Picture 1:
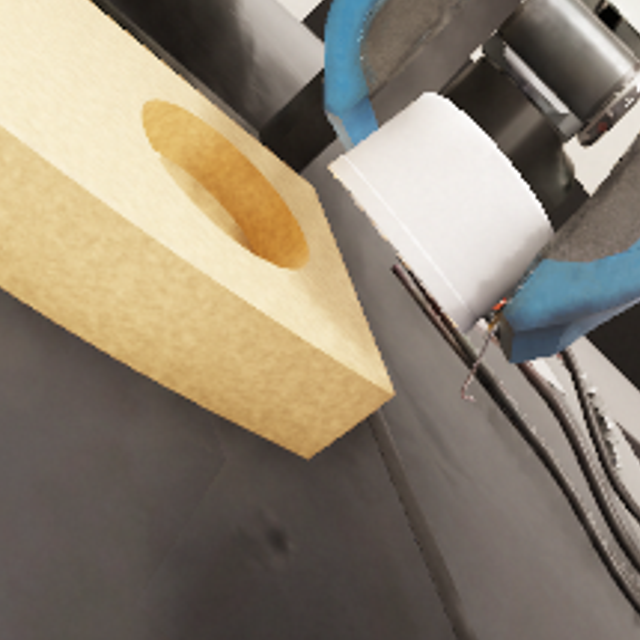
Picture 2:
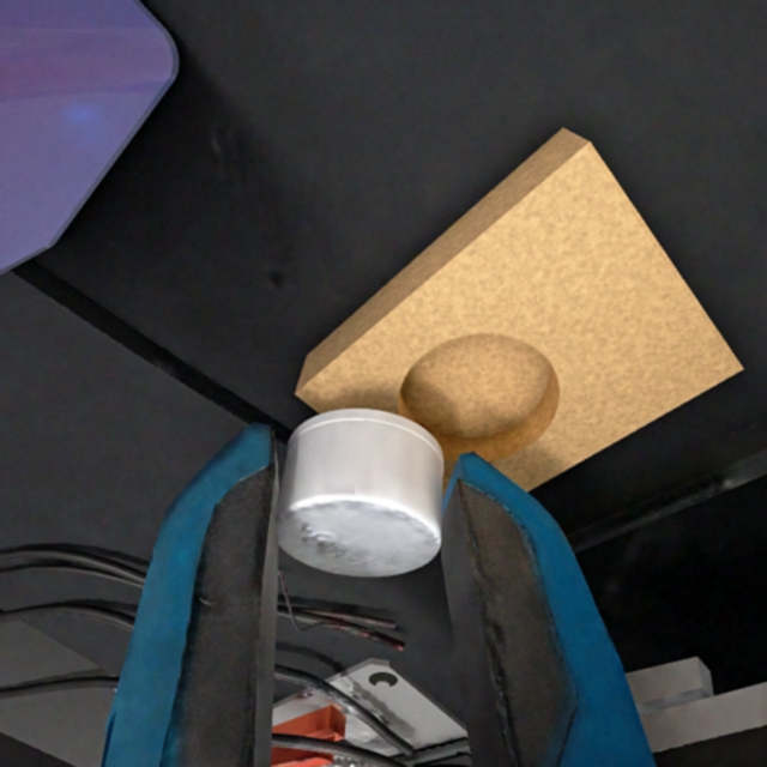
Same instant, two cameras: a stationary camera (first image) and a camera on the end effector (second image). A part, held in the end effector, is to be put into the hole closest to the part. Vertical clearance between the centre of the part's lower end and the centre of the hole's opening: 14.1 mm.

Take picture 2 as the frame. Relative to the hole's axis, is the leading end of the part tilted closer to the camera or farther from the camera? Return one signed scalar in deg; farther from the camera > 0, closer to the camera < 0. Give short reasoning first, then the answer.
Leading end at (365, 459)
20 mm back along its center line: (357, 529)
If it were straight, that would be at (359, 518)
The difference has a component of 12.6 px farther from the camera
At about 2.97 px/mm, that's 12.6 / 2.97 = 4.2 mm
Its rear end leans asin(4.2 / 20) = 12° that way, so its leading end points closer to the camera
Final answer: -12

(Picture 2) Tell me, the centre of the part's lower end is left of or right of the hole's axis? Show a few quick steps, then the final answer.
Leading end at (365, 459), hole at (477, 403)
Gap along the axis ≈ 14.1 mm
Pushed straight in, it lands at (368, 425)
Its miss has a component of 110.0 px left
Scale that way ≈ 3.59 px/mm
Offset = 110.0 / 3.59 = 30.6 mm
Final answer: left

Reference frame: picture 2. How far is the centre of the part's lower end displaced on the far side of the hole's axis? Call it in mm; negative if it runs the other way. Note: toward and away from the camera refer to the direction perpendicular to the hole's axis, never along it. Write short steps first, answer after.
Picture 2: leading end at (365, 459), hole at (477, 403)
Picture 1: leading end at (395, 251), hole at (228, 181)
Let g be the gap along the axis, d the offset away from picture 2's camera, and s the offset to the right in picture 2
s ≈ -30.6 mm
In picture 2 it looks 8.8 mm out along the axis: 0.6 g + 0.79 d + 0.15 s = 8.8
In picture 1 it looks 12.8 mm out along the axis: 0.95 g + 0.29 d + 0.08 s = 12.8
Solving: g = 14.2 mm, d = 6.2 mm
Final answer: 6.2
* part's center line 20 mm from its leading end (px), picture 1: (477, 183)
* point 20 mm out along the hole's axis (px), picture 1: (302, 108)
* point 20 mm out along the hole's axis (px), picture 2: (487, 452)
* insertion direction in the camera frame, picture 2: [0.04, -0.55, 0.83]
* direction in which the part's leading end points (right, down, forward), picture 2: [0.07, -0.72, 0.69]
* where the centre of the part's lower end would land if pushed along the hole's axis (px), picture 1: (340, 299)

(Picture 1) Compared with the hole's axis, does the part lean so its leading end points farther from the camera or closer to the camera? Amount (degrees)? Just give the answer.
closer, 12°

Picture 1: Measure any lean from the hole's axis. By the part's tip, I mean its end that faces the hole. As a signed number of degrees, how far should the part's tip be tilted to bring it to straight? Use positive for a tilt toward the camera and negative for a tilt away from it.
-12°

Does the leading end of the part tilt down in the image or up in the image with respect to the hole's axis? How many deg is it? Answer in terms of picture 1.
up, 5°
